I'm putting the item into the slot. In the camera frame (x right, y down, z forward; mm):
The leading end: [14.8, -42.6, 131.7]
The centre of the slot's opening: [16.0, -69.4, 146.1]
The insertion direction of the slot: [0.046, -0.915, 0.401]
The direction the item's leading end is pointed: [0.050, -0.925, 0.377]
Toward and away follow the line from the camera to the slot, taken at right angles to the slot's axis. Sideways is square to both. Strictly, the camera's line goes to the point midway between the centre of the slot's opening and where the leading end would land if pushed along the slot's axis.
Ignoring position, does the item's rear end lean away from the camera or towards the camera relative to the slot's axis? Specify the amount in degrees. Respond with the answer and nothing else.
away, 1°
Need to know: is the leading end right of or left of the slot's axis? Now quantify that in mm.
0 mm
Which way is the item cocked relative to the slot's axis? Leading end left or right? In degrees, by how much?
0°
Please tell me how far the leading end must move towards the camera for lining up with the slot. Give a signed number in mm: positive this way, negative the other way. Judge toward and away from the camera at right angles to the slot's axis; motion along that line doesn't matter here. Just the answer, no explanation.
-2
